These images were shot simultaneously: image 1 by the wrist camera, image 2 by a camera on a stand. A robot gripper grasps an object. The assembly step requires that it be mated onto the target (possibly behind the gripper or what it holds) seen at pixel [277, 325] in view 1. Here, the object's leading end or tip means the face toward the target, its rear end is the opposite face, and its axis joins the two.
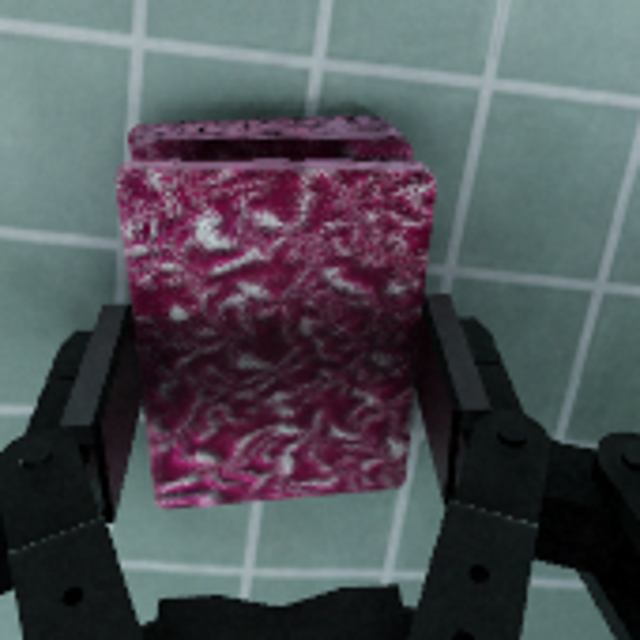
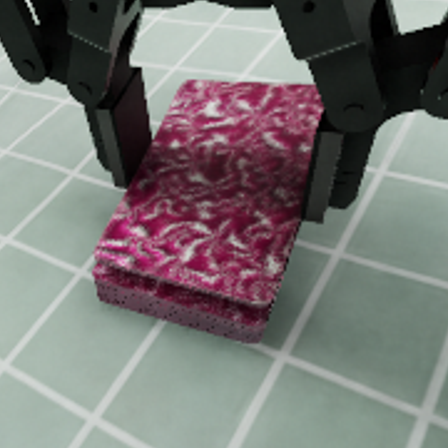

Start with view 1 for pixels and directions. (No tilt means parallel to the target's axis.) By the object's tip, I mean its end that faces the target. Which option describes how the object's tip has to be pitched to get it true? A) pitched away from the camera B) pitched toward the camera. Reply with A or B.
A
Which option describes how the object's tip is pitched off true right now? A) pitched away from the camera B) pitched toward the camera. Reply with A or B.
B
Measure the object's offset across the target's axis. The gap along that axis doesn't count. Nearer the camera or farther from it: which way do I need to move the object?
Farther from it.
